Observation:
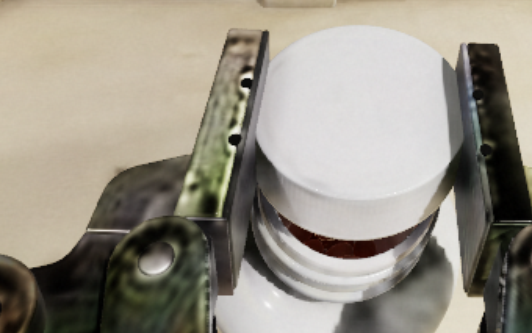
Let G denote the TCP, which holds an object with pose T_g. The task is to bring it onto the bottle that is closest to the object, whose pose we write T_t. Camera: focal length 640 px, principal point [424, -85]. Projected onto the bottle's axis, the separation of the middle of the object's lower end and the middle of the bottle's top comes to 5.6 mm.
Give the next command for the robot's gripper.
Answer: Tilt the object's tail end 6° right and 6° to the near side, pivoting on its lower end. Shift the object 3.6 mm to the near side. Then slide it straight on.
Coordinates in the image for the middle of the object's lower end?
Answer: [358, 140]
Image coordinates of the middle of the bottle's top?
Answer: [351, 172]
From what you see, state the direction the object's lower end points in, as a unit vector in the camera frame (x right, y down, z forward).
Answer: [-0.11, 0.83, 0.54]
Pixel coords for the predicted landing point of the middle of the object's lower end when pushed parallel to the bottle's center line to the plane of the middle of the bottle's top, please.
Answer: [354, 155]
